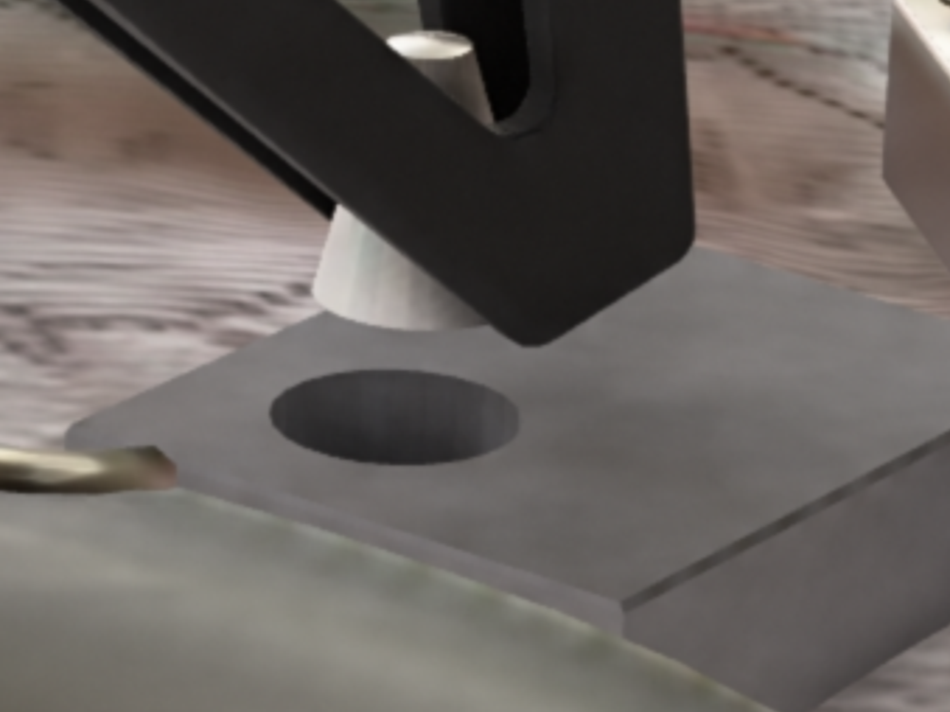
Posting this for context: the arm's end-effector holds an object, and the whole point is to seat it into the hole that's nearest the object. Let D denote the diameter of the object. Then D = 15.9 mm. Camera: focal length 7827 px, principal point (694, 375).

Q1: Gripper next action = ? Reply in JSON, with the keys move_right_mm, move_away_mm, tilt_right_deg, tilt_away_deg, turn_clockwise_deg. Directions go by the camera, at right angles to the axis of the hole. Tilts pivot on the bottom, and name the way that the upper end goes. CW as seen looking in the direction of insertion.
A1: {"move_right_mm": -1.8, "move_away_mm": -2.5, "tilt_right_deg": 2, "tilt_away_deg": 0, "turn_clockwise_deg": 0}
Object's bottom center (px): (426, 293)
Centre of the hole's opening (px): (396, 416)
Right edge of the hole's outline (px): (523, 421)
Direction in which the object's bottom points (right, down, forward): [-0.02, 0.93, 0.38]
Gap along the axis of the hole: 8 mm
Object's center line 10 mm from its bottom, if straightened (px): (431, 158)
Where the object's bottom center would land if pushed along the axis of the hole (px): (422, 403)
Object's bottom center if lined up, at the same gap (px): (400, 305)
